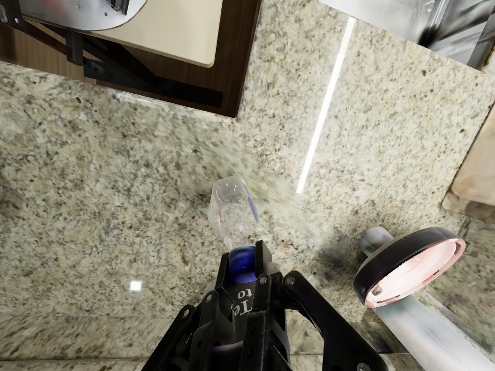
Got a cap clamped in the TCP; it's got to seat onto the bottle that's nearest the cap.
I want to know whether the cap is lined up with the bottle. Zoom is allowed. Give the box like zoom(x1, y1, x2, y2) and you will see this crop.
zoom(220, 210, 320, 310)
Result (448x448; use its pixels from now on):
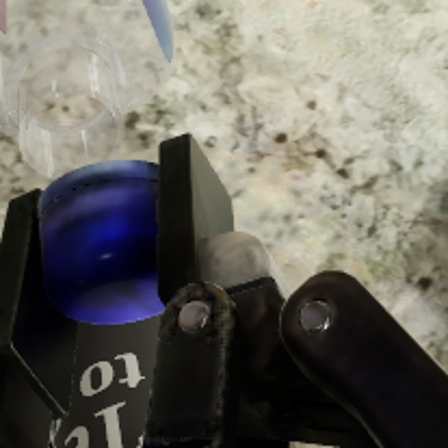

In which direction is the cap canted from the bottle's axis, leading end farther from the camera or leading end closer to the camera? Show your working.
Leading end at (111, 197)
20 mm back along its center line: (123, 297)
If it were straight, that would be at (125, 267)
The difference has a component of 37.2 px farther from the camera
At about 4.35 px/mm, that's 37.2 / 4.35 = 8.6 mm
Its rear end leans asin(8.6 / 20) = 25° that way, so its leading end points closer to the camera
Answer: Closer
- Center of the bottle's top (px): (72, 135)
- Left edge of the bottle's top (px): (18, 145)
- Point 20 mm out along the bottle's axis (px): (79, 189)
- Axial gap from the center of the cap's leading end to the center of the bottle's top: 23.7 mm
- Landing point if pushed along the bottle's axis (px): (99, 132)
